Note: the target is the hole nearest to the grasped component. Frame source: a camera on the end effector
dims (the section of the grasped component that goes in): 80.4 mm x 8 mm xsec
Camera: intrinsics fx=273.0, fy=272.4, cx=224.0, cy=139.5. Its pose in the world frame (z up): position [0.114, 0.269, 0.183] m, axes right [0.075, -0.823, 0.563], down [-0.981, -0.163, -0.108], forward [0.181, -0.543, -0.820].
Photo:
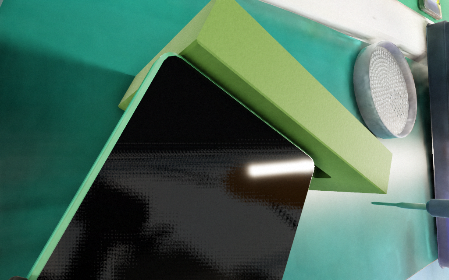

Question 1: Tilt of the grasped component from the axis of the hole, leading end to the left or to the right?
Right
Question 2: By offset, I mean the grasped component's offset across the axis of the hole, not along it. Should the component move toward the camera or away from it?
away
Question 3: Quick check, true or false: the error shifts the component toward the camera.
True
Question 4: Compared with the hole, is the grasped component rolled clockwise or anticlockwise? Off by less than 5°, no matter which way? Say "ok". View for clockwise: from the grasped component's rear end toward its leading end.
ok
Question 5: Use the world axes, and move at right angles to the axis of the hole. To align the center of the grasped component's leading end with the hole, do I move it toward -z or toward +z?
-z
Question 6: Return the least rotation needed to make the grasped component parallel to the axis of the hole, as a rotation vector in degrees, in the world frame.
[1, 2, 0]
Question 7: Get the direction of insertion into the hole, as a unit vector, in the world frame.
[0.94, -0.34, 0.00]
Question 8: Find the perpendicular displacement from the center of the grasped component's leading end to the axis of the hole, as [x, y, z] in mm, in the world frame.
[-7.6, -21.4, -11.3]
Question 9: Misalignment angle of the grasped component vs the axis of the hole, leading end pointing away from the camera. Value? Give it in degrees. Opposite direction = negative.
-1.3
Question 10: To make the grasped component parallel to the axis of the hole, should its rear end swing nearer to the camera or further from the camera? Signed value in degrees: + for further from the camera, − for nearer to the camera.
-1.3
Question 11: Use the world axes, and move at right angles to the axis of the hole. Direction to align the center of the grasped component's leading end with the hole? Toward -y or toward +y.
-y
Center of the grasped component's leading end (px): (250, 113)
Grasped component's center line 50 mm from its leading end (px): (198, 239)
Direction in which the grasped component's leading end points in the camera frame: [0.37, -0.87, 0.33]
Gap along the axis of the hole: 2 mm
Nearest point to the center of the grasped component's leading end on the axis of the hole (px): (269, 143)
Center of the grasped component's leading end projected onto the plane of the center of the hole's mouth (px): (251, 109)
